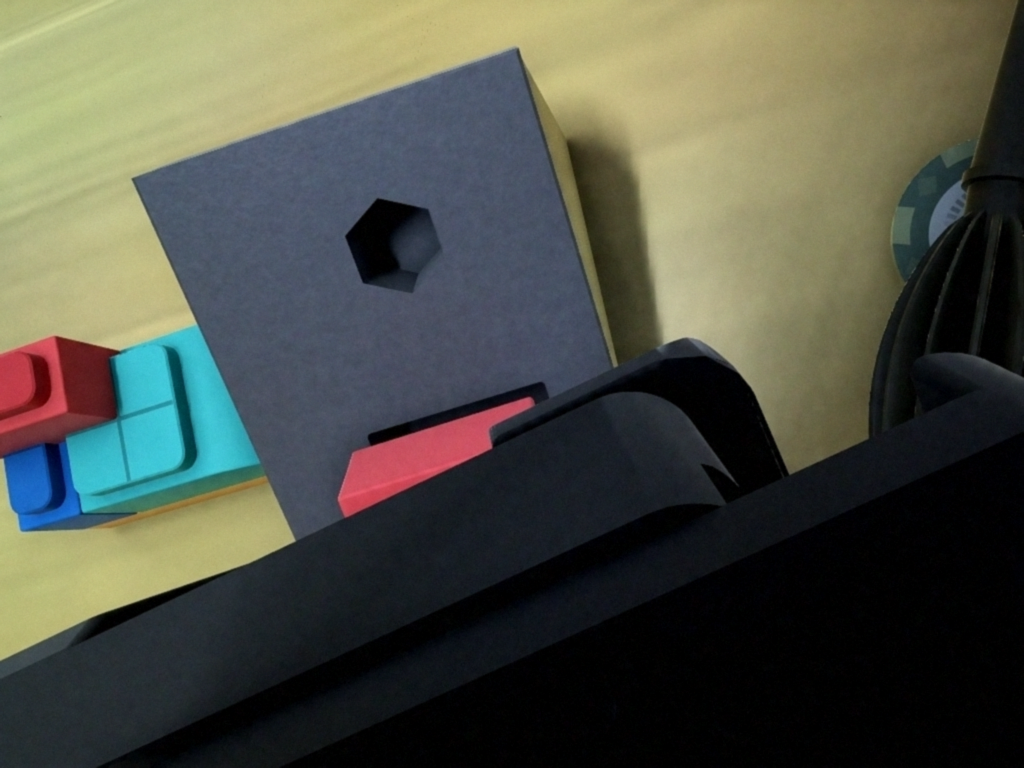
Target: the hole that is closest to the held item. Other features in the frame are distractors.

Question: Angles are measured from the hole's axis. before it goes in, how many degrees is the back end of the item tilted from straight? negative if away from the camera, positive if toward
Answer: +4°

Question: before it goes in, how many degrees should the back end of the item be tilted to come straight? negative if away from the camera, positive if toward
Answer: -4°

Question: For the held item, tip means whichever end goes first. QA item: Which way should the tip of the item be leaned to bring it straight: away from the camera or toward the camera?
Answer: The tip should be leaned 4° toward the camera.

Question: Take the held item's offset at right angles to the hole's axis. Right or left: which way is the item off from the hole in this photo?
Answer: It's off to the left.

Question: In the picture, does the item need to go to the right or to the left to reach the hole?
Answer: It needs to go to the right.
